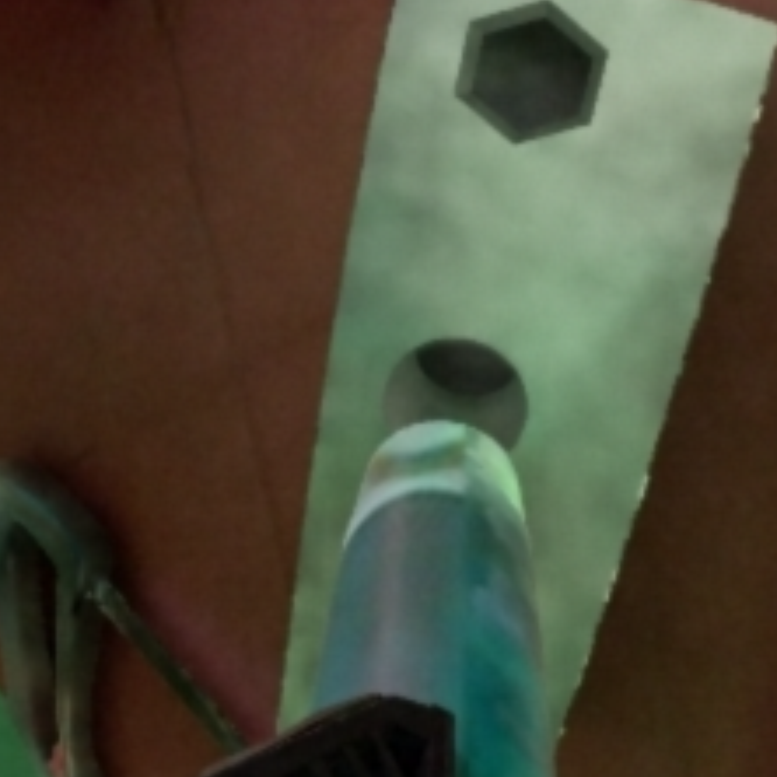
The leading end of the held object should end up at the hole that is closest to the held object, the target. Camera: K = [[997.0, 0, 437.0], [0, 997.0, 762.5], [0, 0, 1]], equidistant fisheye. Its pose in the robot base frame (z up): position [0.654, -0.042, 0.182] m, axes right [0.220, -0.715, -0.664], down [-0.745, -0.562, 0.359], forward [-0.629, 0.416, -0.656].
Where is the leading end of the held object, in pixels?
[440, 490]
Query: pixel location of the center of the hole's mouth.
[454, 407]
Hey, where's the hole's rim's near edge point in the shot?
[470, 339]
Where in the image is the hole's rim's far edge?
[439, 471]
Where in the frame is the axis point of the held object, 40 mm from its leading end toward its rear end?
[431, 669]
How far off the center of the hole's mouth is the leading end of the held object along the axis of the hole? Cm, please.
2.68 cm
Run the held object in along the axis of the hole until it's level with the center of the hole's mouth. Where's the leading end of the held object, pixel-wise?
[456, 422]
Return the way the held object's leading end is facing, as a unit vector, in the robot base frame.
[0.01, 0.66, -0.75]
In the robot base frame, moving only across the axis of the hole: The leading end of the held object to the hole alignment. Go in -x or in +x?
+x
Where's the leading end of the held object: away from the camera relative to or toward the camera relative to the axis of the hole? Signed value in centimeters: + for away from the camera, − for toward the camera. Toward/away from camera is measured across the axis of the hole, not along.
0.23
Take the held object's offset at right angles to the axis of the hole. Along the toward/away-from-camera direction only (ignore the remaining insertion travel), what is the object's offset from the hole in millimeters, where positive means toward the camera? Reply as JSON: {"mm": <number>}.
{"mm": -2.3}
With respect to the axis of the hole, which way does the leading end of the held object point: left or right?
left
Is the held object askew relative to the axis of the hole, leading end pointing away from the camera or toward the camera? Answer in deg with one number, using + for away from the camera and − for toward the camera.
-1
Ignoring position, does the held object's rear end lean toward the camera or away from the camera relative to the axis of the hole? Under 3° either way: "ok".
ok
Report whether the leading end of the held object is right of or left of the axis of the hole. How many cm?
right, 0.07 cm
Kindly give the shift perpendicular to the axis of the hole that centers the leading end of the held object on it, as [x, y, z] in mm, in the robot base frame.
[2.3, 0.6, 0.5]
